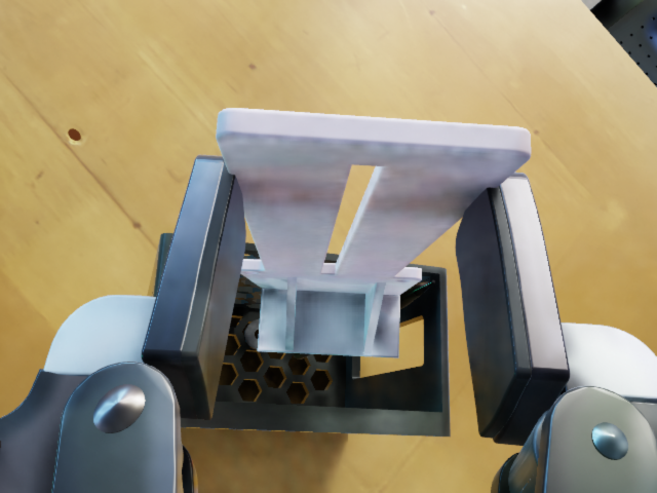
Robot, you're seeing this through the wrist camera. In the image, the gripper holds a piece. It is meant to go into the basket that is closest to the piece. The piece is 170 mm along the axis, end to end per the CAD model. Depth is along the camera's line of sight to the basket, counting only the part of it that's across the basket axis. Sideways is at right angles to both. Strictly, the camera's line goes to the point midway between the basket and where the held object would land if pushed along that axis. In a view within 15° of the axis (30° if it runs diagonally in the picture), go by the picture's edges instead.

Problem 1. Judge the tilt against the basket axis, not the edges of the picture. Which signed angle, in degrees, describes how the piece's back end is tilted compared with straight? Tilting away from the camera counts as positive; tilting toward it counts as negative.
-16°

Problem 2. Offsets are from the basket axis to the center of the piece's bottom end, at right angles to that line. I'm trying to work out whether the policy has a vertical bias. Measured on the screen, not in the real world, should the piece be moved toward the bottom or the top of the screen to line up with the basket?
Bottom
